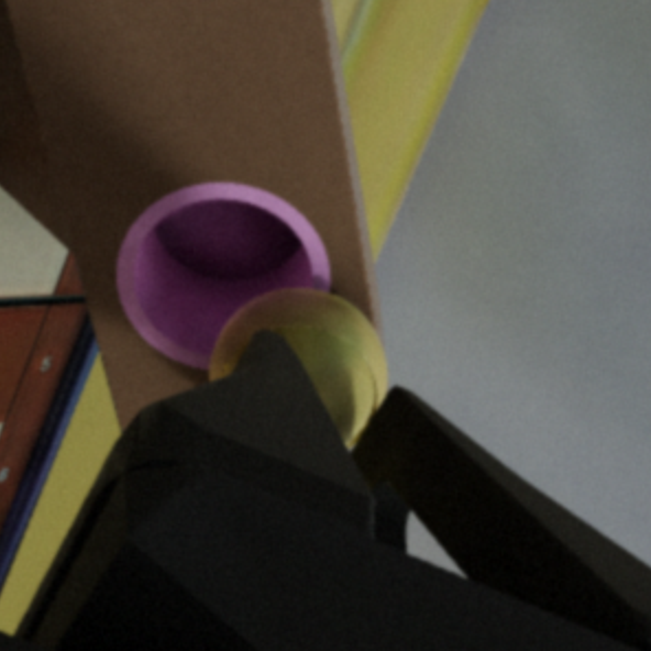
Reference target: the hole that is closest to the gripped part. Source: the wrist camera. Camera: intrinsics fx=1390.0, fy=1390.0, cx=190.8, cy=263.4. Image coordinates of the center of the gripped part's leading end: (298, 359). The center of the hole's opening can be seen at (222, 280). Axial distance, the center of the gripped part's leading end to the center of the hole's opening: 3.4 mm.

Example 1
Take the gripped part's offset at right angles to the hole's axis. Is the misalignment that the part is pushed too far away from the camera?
Yes

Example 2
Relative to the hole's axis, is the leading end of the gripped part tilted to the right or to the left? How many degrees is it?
Right, 1°

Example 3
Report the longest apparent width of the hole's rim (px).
180 px

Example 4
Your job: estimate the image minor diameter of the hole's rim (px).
157 px

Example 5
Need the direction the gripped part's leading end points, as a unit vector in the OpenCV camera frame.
[0.09, -0.44, 0.89]

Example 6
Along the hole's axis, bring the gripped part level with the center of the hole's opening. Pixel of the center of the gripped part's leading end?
(298, 347)
